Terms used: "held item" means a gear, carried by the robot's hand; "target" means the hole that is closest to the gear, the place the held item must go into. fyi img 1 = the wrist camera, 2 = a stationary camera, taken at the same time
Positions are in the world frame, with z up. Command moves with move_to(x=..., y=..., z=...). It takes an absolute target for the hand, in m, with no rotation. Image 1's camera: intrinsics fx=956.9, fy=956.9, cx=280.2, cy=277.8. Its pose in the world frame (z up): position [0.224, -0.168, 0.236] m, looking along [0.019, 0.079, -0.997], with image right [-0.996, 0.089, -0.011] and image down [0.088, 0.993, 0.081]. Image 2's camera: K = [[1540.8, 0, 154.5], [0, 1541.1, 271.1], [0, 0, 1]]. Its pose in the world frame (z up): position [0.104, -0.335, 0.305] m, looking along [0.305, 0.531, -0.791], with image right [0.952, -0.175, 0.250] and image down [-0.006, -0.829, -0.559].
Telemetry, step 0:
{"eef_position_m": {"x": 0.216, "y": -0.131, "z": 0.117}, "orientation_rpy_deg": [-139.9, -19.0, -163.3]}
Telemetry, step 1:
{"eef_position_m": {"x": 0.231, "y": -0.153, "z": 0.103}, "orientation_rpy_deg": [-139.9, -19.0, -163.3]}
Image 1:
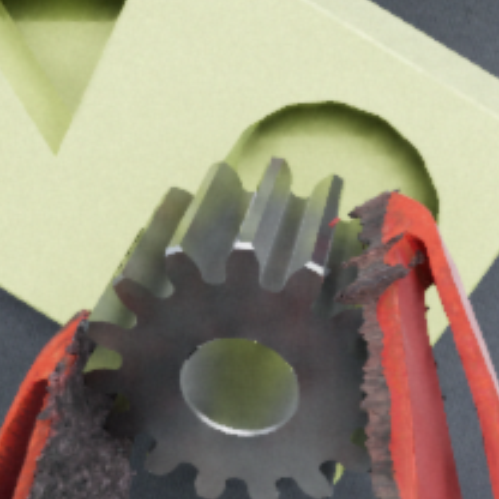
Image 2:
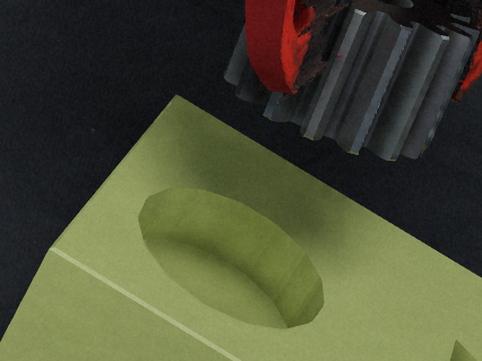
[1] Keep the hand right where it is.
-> move_to(x=0.231, y=-0.153, z=0.103)

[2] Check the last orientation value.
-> [-139.9, -19.0, -163.3]

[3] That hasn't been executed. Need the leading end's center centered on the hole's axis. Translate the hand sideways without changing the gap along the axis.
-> move_to(x=0.231, y=-0.152, z=0.103)

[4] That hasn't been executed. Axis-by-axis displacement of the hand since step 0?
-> {"x": 0.015, "y": -0.022, "z": -0.014}
